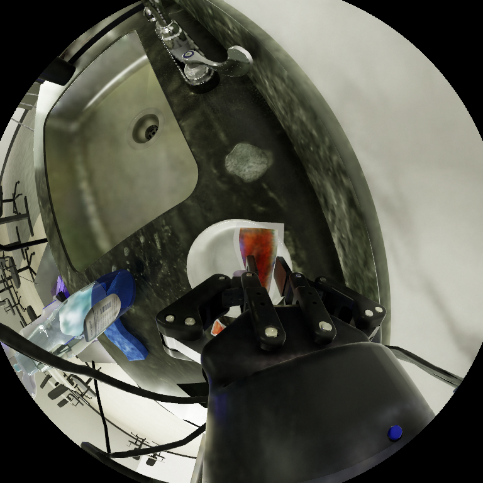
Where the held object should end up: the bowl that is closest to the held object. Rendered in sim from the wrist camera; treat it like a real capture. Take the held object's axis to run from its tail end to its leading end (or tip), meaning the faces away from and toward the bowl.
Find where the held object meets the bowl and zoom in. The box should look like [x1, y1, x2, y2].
[140, 110, 400, 370]
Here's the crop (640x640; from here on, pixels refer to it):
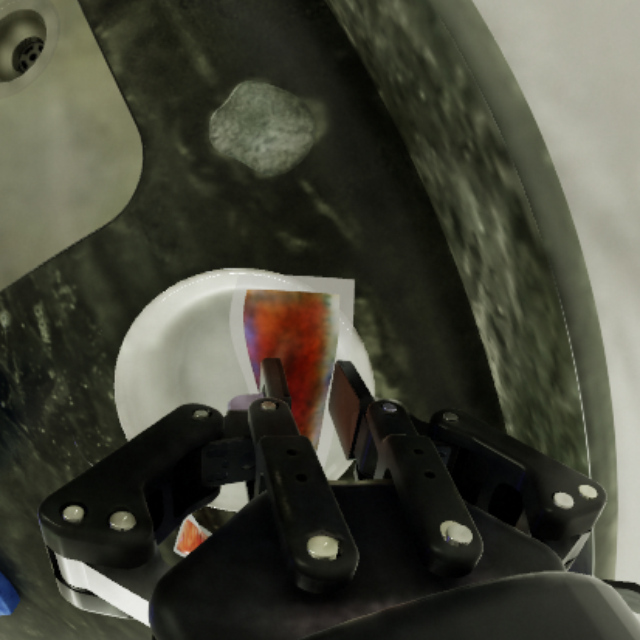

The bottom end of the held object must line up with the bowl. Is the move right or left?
left

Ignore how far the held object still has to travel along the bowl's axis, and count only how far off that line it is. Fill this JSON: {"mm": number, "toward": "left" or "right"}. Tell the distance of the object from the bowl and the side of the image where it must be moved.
{"mm": 15.3, "toward": "left"}

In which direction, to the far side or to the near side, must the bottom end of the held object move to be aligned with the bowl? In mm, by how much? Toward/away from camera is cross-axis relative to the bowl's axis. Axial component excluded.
far side, 14.5 mm

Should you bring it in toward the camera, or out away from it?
Out away from it

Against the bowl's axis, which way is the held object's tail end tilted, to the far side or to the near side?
far side

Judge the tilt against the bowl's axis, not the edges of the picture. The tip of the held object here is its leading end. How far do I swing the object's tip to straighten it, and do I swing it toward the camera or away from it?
2°, away from the camera

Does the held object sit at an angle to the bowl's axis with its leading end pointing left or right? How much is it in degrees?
left, 7°

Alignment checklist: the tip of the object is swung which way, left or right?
left
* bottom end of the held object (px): (280, 391)
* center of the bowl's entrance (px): (240, 403)
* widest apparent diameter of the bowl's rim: 252 px
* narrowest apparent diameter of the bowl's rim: 232 px
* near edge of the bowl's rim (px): (261, 275)
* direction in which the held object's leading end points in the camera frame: [-0.03, -0.26, 0.96]
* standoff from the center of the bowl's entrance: 14.5 mm
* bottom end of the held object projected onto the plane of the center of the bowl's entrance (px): (281, 379)
